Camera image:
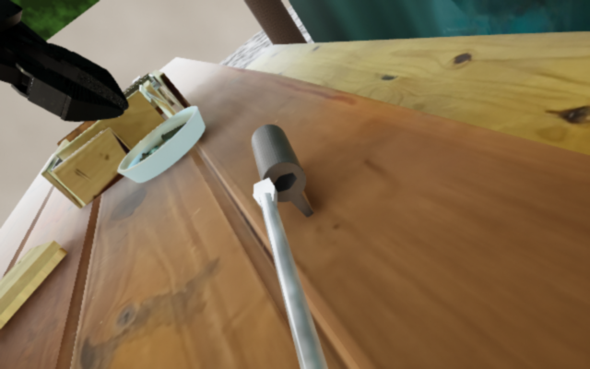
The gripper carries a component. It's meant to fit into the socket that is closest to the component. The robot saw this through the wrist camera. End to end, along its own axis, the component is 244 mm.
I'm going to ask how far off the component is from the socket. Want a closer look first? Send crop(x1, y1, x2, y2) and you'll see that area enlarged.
crop(200, 120, 310, 230)
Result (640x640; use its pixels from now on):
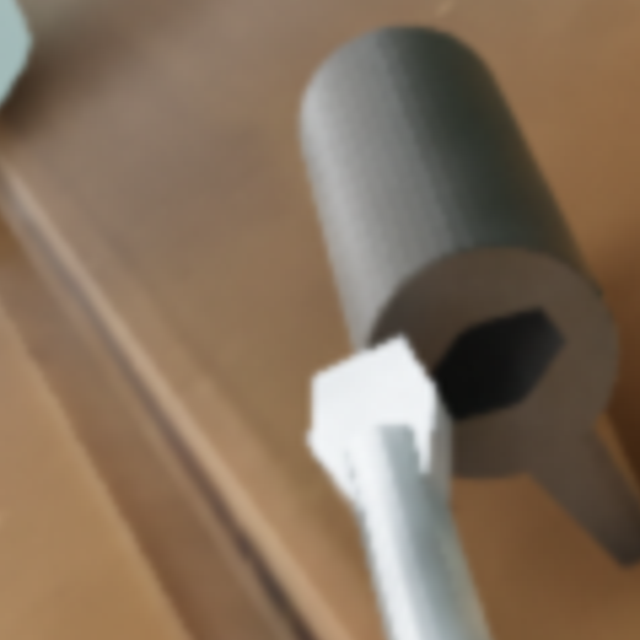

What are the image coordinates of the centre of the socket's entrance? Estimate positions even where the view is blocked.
(492, 366)

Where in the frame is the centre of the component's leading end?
(360, 361)

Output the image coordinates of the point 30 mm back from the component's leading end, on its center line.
(416, 559)

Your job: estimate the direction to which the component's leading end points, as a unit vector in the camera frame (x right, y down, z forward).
[-0.19, -0.42, 0.89]

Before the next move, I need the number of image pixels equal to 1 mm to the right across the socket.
13.2

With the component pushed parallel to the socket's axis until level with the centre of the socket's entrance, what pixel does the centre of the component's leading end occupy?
(358, 352)

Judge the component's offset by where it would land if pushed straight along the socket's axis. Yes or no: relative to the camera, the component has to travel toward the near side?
No

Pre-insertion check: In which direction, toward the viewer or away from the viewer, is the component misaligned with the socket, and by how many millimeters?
Toward the viewer, 4 mm
